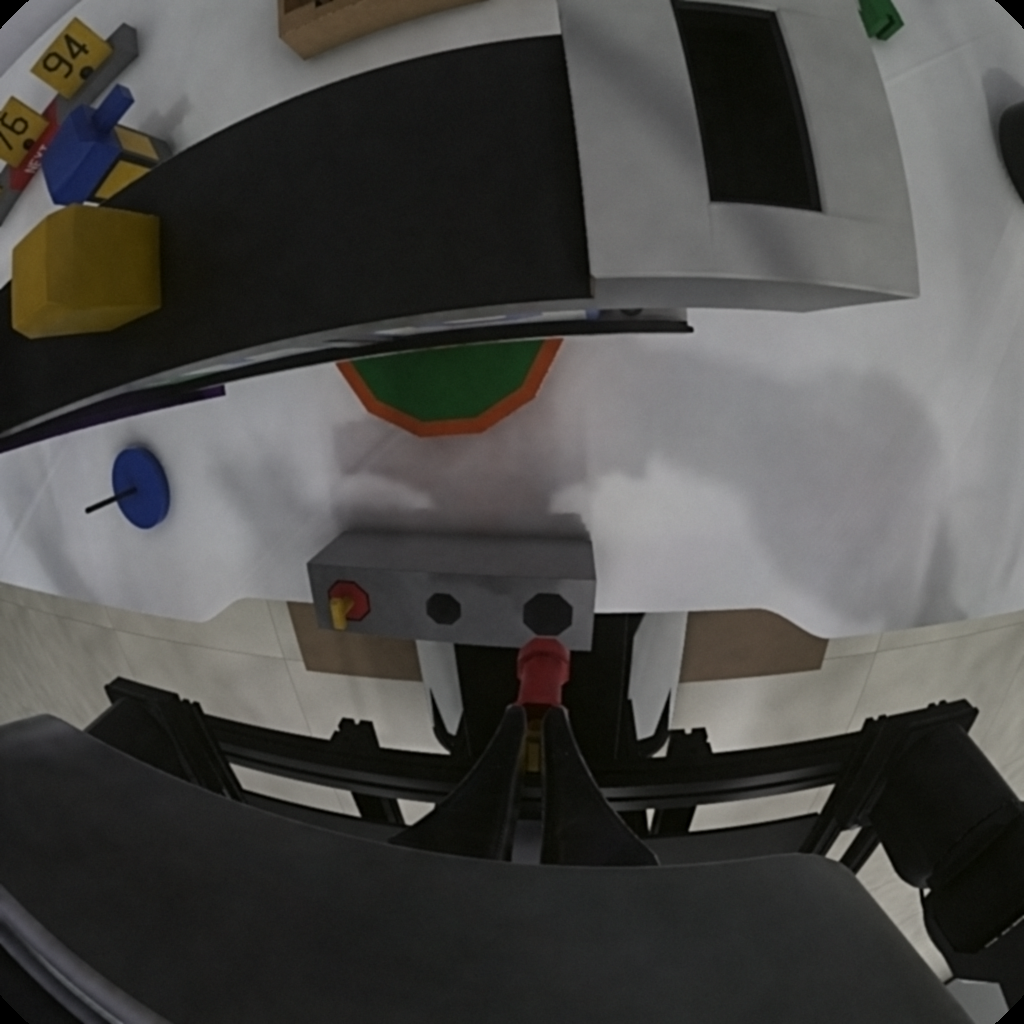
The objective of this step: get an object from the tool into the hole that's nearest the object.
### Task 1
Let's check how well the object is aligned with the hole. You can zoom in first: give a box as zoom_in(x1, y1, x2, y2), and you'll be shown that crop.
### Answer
zoom_in(430, 540, 670, 780)
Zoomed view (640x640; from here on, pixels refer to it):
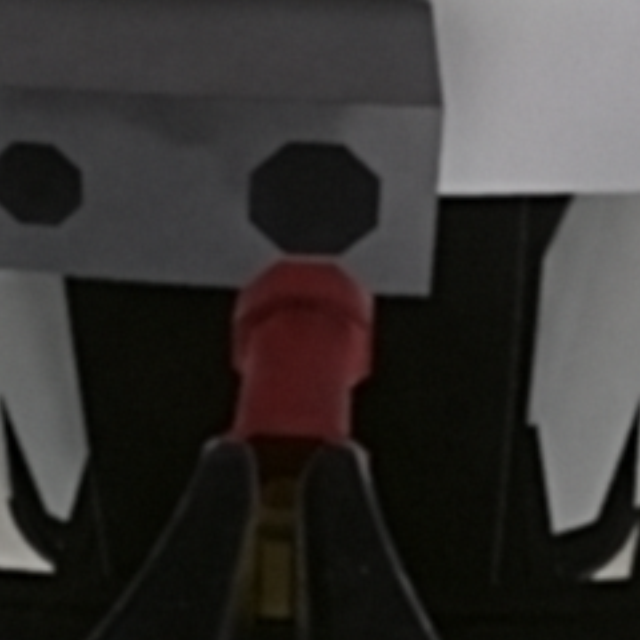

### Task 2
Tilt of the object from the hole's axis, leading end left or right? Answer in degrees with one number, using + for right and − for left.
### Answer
0

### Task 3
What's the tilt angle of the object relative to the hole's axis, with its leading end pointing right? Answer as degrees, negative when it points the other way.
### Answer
0

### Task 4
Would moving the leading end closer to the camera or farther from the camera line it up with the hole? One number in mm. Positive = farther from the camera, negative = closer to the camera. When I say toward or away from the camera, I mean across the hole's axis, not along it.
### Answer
-3.5

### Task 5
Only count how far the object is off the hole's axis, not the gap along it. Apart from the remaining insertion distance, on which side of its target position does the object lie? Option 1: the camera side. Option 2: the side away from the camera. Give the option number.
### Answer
2

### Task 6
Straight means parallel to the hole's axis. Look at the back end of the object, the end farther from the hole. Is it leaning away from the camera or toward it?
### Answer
Toward it

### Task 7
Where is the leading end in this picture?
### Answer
(305, 312)

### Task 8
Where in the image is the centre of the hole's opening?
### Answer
(313, 200)

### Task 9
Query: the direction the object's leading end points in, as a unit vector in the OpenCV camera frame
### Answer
[0.12, -0.29, 0.95]

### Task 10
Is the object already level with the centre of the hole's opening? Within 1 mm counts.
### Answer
No

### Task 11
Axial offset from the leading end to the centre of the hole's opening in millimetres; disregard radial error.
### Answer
26.3 mm

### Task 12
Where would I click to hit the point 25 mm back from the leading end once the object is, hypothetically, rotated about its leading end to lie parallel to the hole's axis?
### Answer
(295, 422)

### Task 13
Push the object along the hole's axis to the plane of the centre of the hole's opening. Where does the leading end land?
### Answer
(313, 219)

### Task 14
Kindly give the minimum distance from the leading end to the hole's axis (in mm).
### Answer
3.5
